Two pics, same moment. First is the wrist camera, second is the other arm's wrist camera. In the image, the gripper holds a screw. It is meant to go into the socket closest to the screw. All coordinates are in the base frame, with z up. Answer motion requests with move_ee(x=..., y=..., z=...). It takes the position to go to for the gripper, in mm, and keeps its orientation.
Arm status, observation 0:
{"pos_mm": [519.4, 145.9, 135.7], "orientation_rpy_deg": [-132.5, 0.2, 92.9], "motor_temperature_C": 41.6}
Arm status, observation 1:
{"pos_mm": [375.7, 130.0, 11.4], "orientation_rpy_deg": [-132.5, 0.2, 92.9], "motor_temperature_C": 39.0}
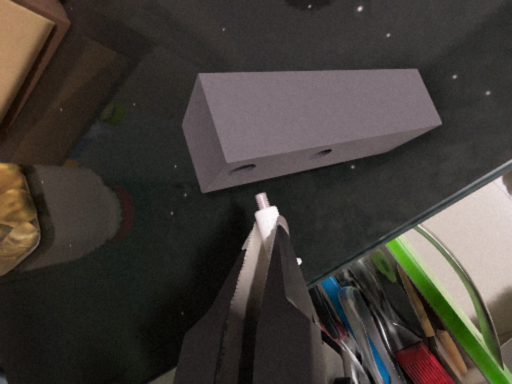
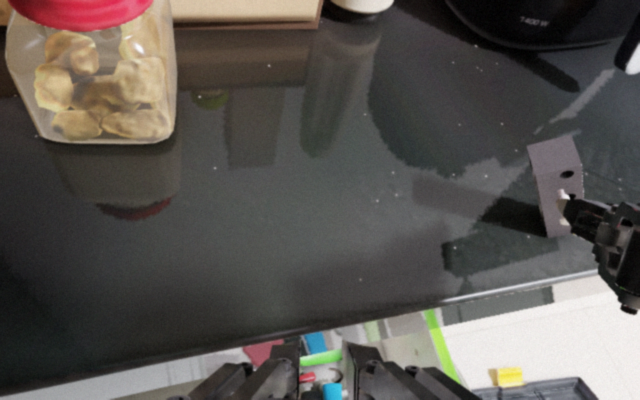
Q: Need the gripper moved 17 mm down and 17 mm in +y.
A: move_ee(x=375.7, y=147.0, z=-5.6)
